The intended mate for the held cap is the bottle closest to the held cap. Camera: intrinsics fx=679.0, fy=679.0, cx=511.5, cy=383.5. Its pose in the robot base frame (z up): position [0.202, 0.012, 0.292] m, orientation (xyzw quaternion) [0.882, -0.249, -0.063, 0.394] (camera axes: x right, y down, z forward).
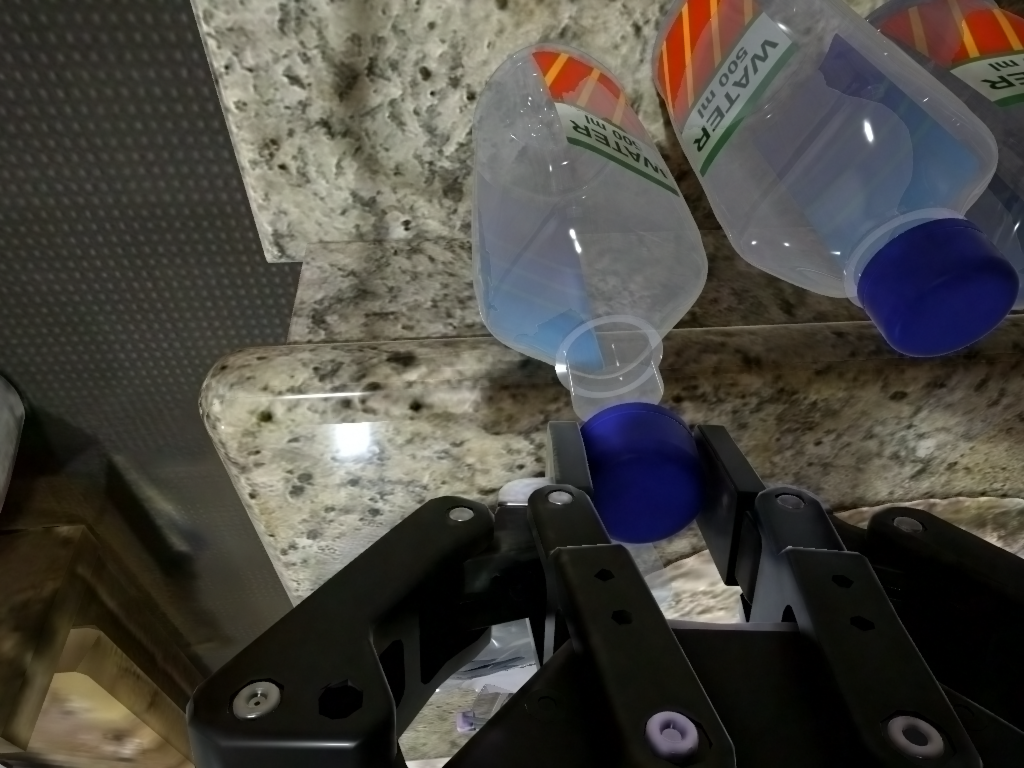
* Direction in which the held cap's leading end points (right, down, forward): [0.02, -0.50, 0.86]
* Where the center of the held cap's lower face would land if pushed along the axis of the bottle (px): [617, 396]
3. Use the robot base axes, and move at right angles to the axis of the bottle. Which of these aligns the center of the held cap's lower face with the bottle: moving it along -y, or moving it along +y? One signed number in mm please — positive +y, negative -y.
0
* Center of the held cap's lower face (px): [631, 453]
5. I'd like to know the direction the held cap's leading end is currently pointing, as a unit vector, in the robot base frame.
[-0.05, -0.30, -0.95]
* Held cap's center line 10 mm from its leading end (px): [637, 477]
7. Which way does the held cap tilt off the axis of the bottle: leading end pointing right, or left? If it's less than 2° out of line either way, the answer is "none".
none
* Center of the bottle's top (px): [617, 396]
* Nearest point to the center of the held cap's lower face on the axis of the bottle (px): [632, 453]
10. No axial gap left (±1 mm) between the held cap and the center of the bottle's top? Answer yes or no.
No
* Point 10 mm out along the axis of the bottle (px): [625, 424]
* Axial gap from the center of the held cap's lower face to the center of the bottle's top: 19 mm
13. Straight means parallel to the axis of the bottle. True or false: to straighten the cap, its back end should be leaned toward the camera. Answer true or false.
false
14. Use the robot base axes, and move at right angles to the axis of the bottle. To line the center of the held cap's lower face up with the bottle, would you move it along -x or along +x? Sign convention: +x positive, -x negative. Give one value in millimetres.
0
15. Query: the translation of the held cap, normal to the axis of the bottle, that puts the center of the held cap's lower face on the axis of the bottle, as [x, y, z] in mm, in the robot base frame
[0.1, -0.1, 0.0]
